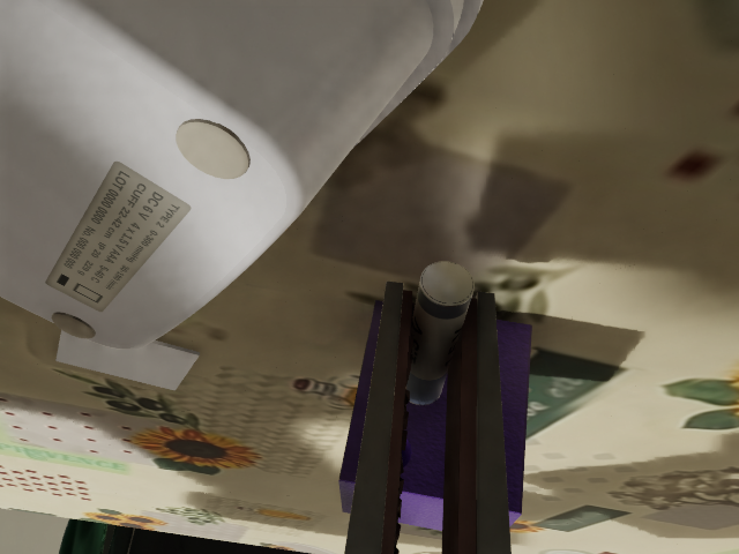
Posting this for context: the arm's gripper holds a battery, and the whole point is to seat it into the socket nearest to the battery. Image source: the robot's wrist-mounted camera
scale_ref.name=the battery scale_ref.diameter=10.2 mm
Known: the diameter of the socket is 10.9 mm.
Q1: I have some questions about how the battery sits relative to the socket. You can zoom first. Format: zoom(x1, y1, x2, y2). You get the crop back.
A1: zoom(310, 290, 520, 500)
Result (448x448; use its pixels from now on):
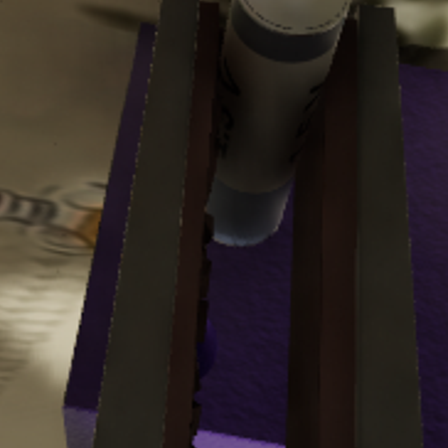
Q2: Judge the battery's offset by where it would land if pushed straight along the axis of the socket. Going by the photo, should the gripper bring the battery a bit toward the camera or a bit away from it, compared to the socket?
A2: A bit toward the camera, 6.9 mm.
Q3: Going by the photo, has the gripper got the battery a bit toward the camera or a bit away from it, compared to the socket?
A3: A bit away from the camera, 6.9 mm.
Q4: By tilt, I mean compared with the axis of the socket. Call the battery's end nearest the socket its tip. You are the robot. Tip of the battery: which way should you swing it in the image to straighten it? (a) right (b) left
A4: a
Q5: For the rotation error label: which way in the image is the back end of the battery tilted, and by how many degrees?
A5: Right, 2°
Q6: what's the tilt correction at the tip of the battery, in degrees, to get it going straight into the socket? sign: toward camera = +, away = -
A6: -5°
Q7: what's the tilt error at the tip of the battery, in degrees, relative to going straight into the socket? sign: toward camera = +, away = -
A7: +5°
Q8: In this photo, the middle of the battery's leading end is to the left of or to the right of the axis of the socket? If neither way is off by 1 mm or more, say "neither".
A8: Right
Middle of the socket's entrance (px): (175, 344)
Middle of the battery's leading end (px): (235, 210)
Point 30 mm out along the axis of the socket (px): (185, 262)
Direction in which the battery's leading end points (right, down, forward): [-0.05, 0.59, 0.81]
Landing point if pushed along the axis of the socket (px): (218, 299)
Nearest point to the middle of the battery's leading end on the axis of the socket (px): (185, 261)
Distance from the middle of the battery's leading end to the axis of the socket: 8.3 mm
